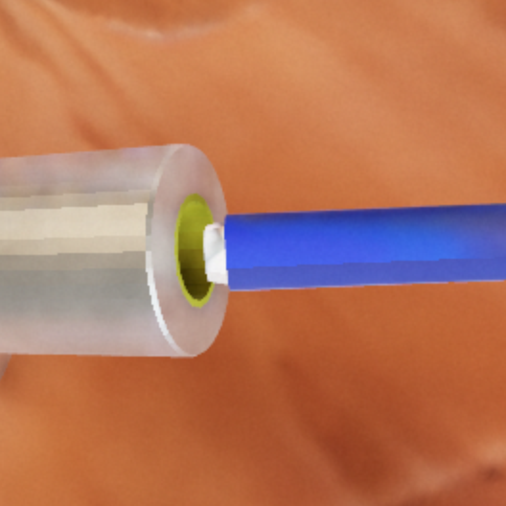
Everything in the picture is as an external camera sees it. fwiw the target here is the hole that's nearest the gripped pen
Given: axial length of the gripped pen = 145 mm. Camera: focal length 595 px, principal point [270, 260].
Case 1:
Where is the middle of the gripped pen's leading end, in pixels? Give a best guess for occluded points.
[207, 253]

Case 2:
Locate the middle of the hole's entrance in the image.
[198, 250]

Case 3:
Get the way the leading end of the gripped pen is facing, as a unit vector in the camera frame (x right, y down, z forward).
[-1.00, 0.03, 0.02]

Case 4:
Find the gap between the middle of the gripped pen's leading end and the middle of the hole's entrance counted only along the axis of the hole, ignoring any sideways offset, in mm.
3.4 mm

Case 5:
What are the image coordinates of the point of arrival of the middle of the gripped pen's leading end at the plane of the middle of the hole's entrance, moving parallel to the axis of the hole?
[181, 254]

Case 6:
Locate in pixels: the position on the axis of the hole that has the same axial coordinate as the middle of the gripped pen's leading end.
[222, 249]

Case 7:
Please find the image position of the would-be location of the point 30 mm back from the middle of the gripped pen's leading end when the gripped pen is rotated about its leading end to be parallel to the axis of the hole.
[465, 246]

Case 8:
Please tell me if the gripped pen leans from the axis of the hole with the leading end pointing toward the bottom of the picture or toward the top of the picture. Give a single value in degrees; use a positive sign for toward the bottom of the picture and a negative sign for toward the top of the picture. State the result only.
0

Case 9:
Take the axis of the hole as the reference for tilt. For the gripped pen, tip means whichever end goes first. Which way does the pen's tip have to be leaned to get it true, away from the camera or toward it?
Away

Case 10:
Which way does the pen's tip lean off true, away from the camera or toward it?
Toward

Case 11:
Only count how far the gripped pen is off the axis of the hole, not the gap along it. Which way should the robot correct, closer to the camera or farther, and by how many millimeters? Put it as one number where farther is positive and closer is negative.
+5.5 mm

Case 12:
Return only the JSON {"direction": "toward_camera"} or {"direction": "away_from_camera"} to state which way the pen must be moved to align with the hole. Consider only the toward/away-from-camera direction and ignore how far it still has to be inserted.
{"direction": "away_from_camera"}
